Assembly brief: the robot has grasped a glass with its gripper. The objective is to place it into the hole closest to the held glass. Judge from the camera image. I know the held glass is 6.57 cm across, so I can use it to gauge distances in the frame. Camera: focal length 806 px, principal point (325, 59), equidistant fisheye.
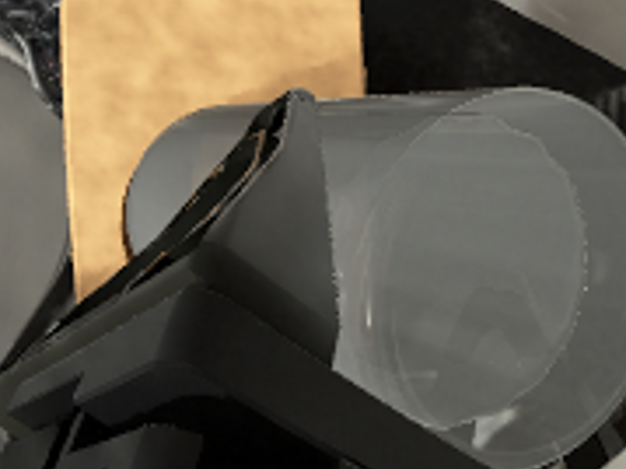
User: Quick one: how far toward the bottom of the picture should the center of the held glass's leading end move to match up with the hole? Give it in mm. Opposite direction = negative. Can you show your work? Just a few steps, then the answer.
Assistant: Leading end at (231, 211), hole at (230, 222)
Gap along the axis ≈ 15.8 mm
Pushed straight in, it lands at (220, 205)
Its miss has a component of 17.1 px toward the top of the picture
Scale that way ≈ 3.03 px/mm
Offset = 17.1 / 3.03 = 5.6 mm
Answer: 5.6
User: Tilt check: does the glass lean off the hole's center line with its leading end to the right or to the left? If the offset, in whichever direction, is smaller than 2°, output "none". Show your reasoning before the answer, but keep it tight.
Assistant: Leading end at (231, 211)
50 mm back along its center line: (295, 229)
If it were straight, that would be at (276, 236)
The difference has a component of 19.3 px to the right
At about 3.86 px/mm, that's 19.3 / 3.86 = 5.0 mm
Its rear end leans asin(5.0 / 50) = 6° that way, so its leading end points to the left
Answer: Left
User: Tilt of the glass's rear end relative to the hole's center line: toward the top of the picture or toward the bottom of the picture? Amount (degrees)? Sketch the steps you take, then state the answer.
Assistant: Leading end at (231, 211)
50 mm back along its center line: (295, 229)
If it were straight, that would be at (276, 236)
The difference has a component of 5.8 px toward the top of the picture
At about 3.96 px/mm, that's 5.8 / 3.96 = 1.5 mm
Its rear end leans asin(1.5 / 50) = 2° that way, so its leading end points toward the bottom of the picture
Answer: Up, 2°
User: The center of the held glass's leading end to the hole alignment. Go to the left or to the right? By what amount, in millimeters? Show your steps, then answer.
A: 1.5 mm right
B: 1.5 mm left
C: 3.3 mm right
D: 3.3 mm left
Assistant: Leading end at (231, 211), hole at (230, 222)
Gap along the axis ≈ 15.8 mm
Pushed straight in, it lands at (220, 205)
Its miss has a component of 9.9 px to the left
Scale that way ≈ 2.99 px/mm
Offset = 9.9 / 2.99 = 3.3 mm
Answer: C
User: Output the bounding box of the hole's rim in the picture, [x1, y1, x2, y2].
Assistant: [121, 113, 333, 327]
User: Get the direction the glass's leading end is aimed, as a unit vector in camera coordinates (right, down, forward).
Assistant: [-0.43, 0.08, 0.90]
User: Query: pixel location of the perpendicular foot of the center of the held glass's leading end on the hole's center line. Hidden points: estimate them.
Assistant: (241, 229)
